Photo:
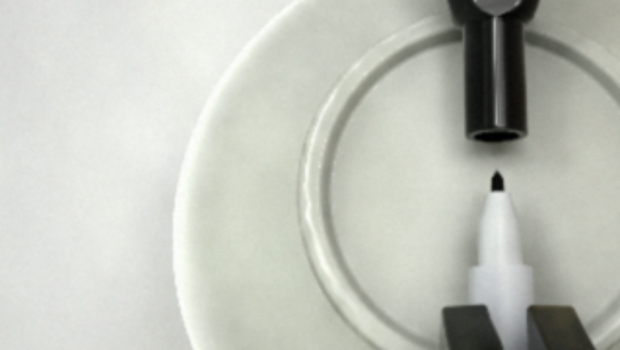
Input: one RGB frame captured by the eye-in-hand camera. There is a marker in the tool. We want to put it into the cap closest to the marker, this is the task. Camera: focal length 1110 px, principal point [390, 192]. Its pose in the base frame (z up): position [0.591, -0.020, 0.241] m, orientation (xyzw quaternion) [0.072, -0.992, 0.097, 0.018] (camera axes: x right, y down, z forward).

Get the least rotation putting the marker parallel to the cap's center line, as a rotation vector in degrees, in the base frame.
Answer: [-1, 0, 0]

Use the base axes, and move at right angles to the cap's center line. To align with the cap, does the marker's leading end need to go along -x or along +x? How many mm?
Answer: +x, 0.2 mm

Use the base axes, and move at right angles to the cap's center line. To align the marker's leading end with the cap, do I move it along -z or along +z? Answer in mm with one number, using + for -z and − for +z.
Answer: -1.8

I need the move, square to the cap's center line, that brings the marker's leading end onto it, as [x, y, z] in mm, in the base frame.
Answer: [0.2, 0.0, 1.8]

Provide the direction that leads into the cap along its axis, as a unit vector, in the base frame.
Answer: [0.15, -0.99, 0.01]

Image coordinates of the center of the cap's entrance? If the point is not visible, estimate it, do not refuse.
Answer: [496, 136]

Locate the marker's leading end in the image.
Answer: [496, 169]

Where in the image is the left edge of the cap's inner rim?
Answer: [473, 137]

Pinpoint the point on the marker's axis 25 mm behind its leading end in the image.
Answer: [502, 325]

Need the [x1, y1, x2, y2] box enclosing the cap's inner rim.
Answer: [473, 130, 519, 141]

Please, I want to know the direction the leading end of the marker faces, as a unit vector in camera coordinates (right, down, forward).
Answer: [-0.01, -0.98, 0.20]

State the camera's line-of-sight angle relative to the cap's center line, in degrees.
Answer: 77 degrees

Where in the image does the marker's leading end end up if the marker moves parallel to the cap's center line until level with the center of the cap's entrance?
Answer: [496, 138]

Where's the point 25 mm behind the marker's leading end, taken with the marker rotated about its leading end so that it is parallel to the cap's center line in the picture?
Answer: [501, 325]
